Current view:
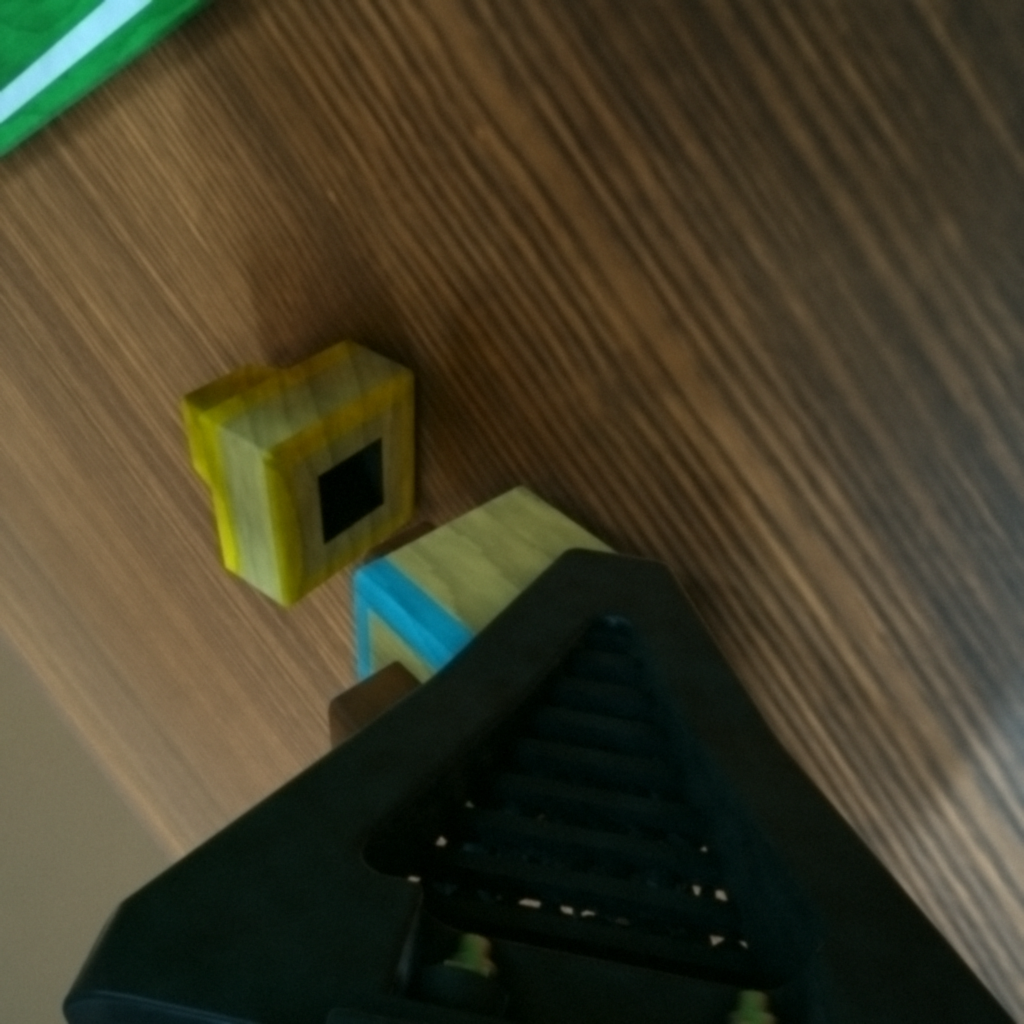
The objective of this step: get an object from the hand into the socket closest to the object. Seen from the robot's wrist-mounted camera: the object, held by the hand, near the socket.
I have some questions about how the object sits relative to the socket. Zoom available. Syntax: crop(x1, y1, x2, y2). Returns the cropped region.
crop(260, 330, 600, 670)
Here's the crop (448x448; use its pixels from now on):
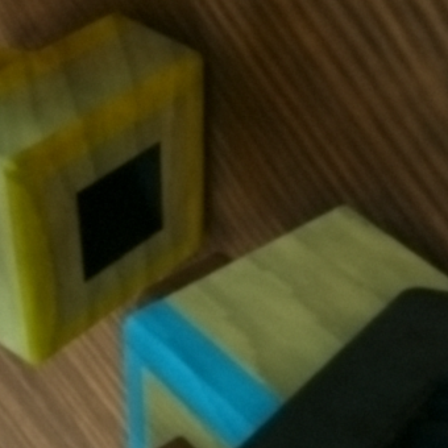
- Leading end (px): (175, 304)
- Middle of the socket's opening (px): (122, 212)
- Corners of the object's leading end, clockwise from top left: (128, 286), (220, 239), (218, 321), (132, 369)
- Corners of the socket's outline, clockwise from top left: (75, 193), (161, 139), (163, 229), (83, 284)
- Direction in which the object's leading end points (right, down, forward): [-0.68, -0.50, 0.53]
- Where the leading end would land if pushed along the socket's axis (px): (114, 267)

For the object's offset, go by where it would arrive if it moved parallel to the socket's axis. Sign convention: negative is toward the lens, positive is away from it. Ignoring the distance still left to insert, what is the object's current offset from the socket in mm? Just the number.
4.9

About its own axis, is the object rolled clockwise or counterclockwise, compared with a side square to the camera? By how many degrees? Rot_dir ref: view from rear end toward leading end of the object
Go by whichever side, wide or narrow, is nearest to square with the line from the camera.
Clockwise, 33°

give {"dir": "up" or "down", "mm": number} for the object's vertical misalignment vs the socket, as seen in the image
{"dir": "down", "mm": 6.3}

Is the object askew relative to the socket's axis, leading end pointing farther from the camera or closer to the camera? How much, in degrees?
Farther, 7°

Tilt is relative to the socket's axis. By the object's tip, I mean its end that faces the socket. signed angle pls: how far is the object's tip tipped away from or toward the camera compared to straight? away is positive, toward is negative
+7°

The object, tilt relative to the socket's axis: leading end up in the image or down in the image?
Up

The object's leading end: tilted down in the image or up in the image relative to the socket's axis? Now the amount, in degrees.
Up, 8°
